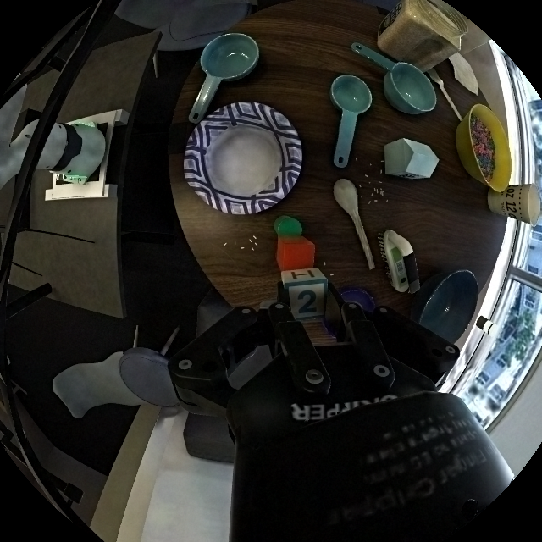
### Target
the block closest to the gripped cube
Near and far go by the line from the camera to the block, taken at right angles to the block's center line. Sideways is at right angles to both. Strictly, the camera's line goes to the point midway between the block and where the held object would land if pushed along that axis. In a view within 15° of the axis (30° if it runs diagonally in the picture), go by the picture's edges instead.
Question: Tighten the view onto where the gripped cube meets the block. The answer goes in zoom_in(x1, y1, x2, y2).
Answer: zoom_in(260, 210, 360, 310)
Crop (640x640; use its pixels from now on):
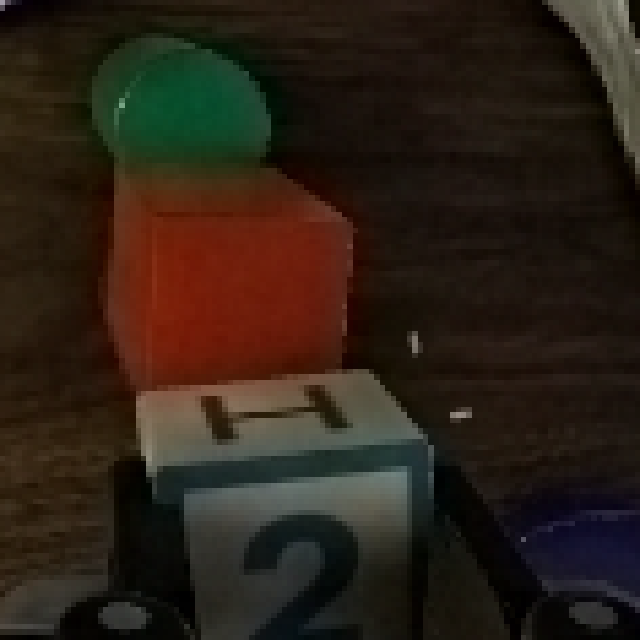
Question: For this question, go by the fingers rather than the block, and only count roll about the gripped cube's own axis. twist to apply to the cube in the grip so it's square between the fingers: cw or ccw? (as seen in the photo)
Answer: cw
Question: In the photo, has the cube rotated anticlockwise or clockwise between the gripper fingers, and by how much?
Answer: It has rotated 8° anticlockwise between the fingers.
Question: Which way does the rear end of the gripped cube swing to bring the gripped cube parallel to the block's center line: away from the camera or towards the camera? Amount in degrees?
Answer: away, 2 degrees
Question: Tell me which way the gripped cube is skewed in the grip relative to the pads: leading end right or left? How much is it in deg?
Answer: 0 degrees
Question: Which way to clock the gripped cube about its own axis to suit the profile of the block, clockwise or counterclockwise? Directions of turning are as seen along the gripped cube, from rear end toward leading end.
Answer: clockwise
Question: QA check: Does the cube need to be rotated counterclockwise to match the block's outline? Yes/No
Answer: No
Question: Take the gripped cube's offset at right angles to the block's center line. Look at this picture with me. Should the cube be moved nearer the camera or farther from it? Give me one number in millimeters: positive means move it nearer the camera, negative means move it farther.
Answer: +12.9 mm
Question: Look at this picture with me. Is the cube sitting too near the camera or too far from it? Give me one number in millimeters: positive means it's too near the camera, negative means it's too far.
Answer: -12.9 mm
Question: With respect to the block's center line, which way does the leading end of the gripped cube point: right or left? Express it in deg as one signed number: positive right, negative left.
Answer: 1
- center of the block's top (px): [248, 317]
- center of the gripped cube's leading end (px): [261, 490]
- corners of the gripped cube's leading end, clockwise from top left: [134, 389], [372, 365], [378, 584], [153, 609]
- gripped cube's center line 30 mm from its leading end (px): [300, 583]
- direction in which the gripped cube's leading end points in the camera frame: [-0.02, -0.28, 0.96]
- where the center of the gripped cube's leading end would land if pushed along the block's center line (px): [229, 427]
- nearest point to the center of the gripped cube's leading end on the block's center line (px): [284, 367]
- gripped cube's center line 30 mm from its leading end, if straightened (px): [310, 586]
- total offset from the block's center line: 16.7 mm
